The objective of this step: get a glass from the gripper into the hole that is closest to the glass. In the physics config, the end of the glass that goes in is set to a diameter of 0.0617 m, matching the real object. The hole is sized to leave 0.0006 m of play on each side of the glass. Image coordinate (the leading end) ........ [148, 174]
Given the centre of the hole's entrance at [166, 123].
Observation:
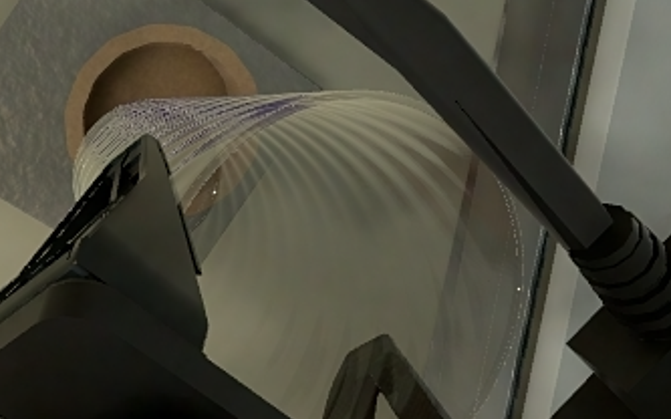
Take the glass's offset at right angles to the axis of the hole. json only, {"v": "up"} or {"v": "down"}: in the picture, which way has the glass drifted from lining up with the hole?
{"v": "down"}
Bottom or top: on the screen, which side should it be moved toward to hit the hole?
top
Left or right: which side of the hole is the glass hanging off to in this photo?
left
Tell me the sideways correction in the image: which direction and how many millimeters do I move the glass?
Right, 8 mm
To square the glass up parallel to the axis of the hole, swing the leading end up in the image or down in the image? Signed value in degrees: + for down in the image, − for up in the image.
-2
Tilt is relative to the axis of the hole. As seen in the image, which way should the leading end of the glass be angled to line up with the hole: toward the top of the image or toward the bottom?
top
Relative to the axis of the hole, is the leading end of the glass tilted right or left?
left
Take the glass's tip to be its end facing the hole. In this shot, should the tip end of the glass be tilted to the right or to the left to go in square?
It should be tilted to the right.
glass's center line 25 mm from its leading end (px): [167, 187]
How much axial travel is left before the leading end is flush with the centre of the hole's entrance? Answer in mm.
Hard to tell when looking along the axis: about 0 to 19 mm. A look from the side would settle it.
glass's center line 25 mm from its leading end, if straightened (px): [157, 191]
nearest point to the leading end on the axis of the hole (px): [168, 126]
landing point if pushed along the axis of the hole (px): [146, 170]
